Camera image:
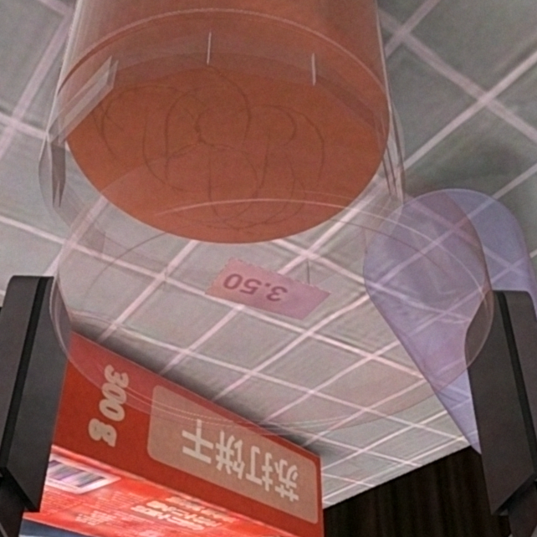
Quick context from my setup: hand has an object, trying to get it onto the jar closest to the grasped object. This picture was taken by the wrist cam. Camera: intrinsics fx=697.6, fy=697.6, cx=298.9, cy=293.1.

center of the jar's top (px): (226, 204)
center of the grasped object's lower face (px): (274, 298)
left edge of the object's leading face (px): (63, 294)
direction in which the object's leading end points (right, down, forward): [-0.02, -0.80, 0.59]
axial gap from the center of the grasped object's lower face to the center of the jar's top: 2.5 cm
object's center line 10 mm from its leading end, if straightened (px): (274, 341)
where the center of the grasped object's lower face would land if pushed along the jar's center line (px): (273, 204)

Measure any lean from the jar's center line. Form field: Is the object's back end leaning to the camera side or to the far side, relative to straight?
The back end leans 2° to the camera side.

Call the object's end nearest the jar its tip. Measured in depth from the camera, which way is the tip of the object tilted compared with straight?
Away from the camera

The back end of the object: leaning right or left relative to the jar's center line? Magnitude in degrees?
0°

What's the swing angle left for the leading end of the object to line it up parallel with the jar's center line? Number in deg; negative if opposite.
0
